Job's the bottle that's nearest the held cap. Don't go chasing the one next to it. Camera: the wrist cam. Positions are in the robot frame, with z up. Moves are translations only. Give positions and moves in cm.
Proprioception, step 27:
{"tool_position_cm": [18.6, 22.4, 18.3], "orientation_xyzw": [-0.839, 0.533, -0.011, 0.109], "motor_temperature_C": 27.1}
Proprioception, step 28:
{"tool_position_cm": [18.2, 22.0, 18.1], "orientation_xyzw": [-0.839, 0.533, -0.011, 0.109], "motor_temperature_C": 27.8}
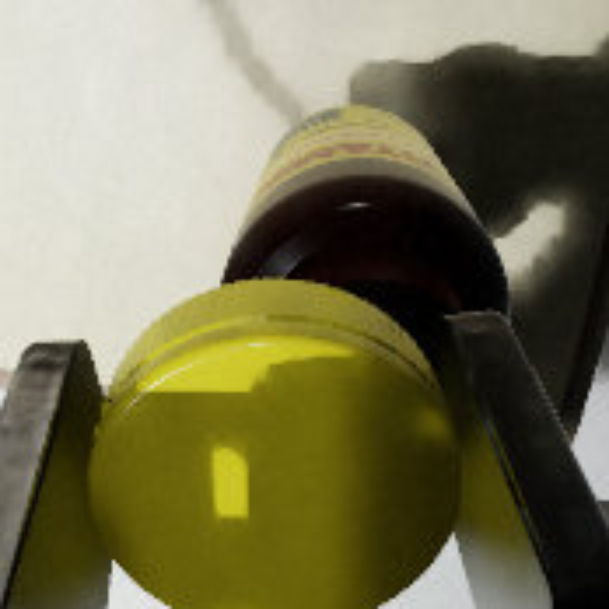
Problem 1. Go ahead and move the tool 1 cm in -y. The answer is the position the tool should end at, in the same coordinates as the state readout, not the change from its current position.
[18.2, 21.0, 18.1]
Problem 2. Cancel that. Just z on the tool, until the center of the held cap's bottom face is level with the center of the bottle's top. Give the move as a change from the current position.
[0.0, 0.0, -2.0]
